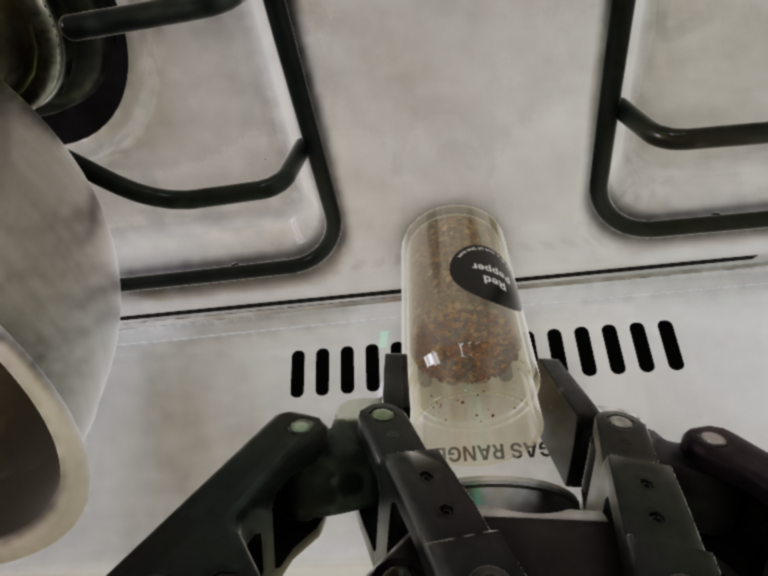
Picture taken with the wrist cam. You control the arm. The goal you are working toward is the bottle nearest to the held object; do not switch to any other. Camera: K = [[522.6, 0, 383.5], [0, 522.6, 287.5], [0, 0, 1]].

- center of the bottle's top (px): (475, 431)
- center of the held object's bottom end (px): (486, 507)
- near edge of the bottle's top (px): (470, 389)
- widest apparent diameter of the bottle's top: 135 px
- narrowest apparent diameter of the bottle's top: 77 px
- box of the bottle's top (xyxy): [409, 389, 543, 467]
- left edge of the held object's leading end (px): (398, 510)
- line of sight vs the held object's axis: 72 deg
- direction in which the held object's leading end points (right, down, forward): [0.03, -0.76, 0.65]
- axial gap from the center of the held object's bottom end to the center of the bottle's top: 23 mm
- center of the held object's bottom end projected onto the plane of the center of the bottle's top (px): (476, 431)
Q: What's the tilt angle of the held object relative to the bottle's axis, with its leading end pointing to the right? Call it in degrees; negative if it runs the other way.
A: 2
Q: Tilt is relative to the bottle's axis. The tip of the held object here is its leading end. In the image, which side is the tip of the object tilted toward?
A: Right
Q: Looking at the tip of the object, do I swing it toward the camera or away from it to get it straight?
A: Away
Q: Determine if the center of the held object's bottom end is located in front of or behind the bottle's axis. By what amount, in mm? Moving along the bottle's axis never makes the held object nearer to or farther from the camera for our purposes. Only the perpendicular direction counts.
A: 0 mm
